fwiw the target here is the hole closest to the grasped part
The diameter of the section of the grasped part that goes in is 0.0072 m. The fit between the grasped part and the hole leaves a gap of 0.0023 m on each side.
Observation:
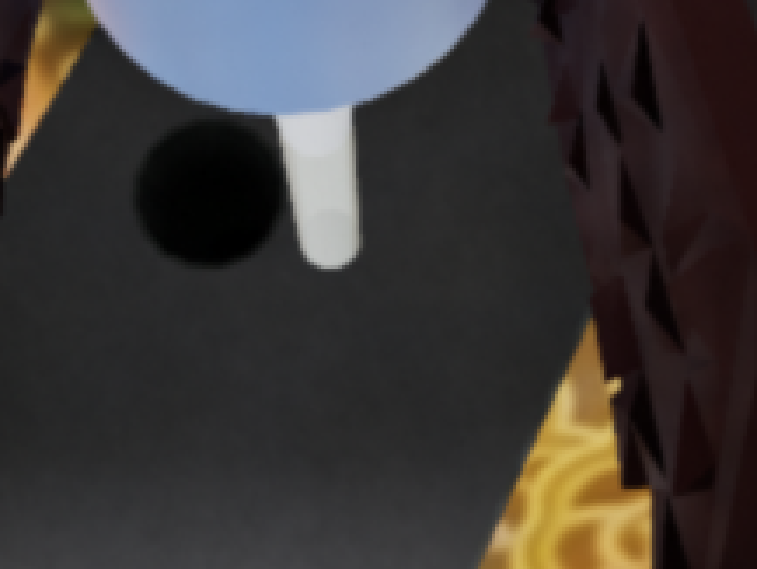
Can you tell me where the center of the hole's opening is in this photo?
(209, 192)

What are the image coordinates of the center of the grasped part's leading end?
(330, 238)

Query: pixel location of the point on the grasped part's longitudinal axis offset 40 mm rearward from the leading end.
(306, 47)

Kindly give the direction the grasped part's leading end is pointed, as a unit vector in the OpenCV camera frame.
[0.05, 0.43, 0.90]

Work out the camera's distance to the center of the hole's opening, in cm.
13.5 cm

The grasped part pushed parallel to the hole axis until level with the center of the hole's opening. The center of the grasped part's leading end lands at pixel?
(331, 249)

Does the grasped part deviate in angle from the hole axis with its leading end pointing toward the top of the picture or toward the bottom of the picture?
down

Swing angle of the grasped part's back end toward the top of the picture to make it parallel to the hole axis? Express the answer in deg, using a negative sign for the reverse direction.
-2

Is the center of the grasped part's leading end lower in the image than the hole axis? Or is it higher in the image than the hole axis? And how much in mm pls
lower, 4.8 mm
